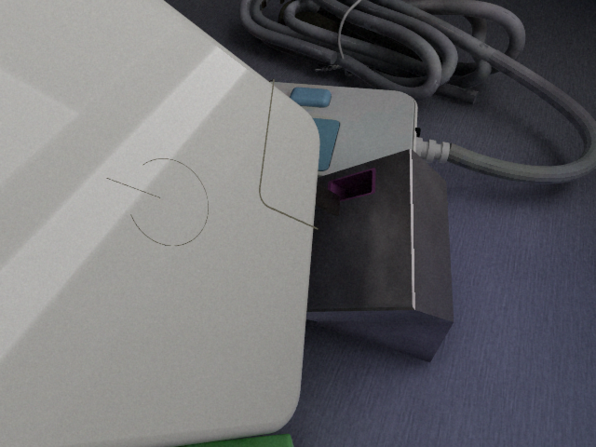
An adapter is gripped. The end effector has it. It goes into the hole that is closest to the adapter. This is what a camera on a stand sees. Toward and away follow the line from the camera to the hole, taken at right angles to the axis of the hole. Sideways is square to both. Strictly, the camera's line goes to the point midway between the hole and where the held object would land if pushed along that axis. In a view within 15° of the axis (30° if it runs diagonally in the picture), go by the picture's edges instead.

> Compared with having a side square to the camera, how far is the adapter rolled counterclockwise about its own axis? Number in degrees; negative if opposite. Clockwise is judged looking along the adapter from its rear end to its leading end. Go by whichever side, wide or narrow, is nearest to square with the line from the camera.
+30.2
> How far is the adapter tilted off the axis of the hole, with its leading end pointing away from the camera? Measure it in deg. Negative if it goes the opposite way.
+1.0
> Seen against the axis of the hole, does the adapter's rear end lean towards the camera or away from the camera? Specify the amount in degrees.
towards, 1.0 degrees
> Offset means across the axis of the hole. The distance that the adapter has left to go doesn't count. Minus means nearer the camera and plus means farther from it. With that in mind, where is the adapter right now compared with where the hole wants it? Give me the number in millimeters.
+1.0 mm
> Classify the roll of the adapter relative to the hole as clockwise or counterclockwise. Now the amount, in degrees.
clockwise, 1.2 degrees
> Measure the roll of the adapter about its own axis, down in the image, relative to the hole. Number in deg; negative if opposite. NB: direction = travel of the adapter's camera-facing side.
+1.2
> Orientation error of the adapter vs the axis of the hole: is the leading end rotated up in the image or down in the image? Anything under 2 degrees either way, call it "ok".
ok
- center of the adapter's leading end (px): (321, 210)
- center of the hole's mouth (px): (350, 186)
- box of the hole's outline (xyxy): [329, 169, 372, 202]
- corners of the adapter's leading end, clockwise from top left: (303, 204), (341, 196), (340, 216), (302, 223)
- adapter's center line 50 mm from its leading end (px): (172, 134)
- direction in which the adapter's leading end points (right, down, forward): [0.66, 0.29, 0.70]
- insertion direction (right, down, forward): [0.66, 0.30, 0.69]
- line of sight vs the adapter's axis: 43.5 degrees
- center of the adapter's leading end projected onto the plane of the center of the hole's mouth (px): (330, 215)
